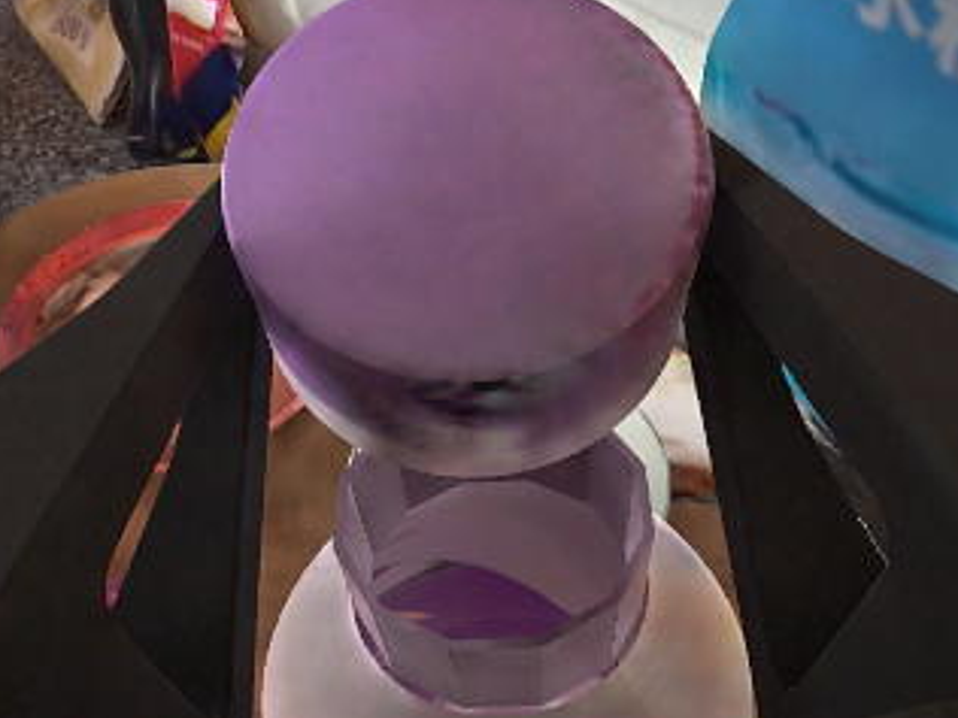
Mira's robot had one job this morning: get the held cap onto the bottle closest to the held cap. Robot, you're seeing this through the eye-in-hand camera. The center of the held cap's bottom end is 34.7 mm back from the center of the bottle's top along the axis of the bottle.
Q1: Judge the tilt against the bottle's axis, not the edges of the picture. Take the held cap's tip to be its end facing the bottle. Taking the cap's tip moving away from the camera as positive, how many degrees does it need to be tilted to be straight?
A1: -18°
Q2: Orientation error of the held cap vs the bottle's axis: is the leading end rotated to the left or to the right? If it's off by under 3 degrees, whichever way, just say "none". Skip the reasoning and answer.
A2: none
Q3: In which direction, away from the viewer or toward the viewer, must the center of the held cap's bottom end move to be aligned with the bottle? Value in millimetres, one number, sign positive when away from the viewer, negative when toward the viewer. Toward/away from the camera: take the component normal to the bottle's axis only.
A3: -12.1
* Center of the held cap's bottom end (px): (472,274)
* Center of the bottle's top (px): (492,509)
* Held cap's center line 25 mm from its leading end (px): (466,163)
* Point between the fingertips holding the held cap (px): (465,187)
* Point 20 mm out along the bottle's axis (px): (484,429)
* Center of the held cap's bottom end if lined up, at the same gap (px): (477,354)
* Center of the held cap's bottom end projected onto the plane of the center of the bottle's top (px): (487,437)
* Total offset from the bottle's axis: 12.1 mm
